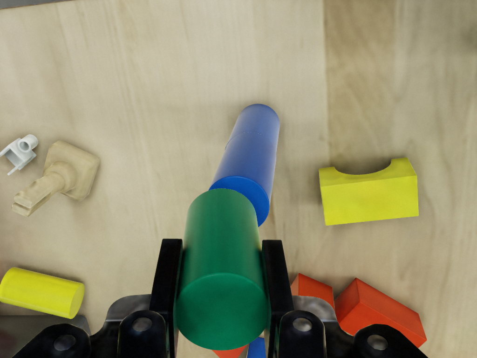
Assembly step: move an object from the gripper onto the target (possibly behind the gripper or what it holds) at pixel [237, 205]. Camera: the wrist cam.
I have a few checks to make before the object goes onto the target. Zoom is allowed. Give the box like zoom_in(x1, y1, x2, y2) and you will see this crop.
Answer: zoom_in(110, 118, 350, 358)
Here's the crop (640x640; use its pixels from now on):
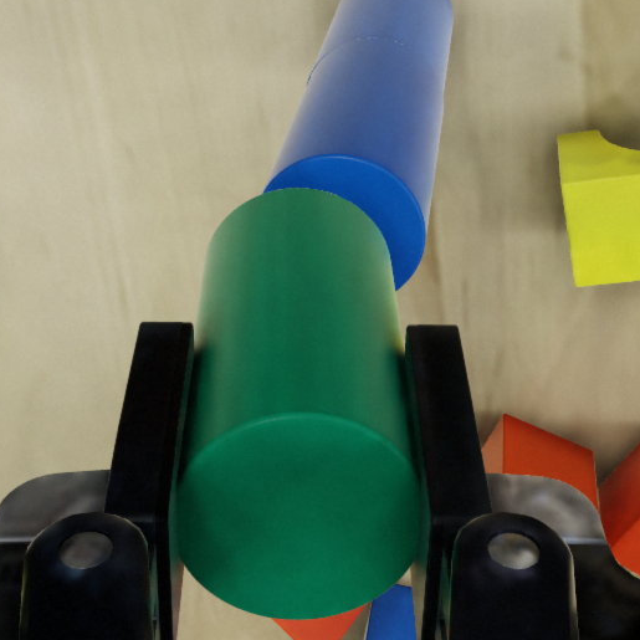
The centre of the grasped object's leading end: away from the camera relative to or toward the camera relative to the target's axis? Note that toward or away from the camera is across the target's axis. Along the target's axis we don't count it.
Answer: toward
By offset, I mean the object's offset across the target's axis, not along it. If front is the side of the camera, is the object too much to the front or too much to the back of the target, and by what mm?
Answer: Too much to the front, 1.0 mm.
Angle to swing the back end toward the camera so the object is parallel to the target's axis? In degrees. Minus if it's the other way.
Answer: -3.6
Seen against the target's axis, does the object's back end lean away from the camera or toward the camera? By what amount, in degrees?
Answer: 3.6 degrees toward
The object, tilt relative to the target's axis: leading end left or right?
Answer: left
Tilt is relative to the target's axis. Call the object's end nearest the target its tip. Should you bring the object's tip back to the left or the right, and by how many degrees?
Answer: The right, 8.5°
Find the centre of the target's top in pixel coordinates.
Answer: (339, 234)
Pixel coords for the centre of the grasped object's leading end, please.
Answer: (297, 271)
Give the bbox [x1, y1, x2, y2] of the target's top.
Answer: [254, 156, 424, 308]
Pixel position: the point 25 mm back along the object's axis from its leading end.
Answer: (298, 357)
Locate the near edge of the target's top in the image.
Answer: (361, 158)
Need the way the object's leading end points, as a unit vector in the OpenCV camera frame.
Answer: [-0.04, -0.40, 0.92]
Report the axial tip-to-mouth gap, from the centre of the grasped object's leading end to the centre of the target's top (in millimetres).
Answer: 17.0
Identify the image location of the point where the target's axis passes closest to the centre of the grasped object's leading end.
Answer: (325, 284)
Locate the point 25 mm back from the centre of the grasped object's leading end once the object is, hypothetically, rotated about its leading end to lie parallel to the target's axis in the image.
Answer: (269, 360)
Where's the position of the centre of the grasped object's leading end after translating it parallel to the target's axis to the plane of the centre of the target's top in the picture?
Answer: (313, 221)
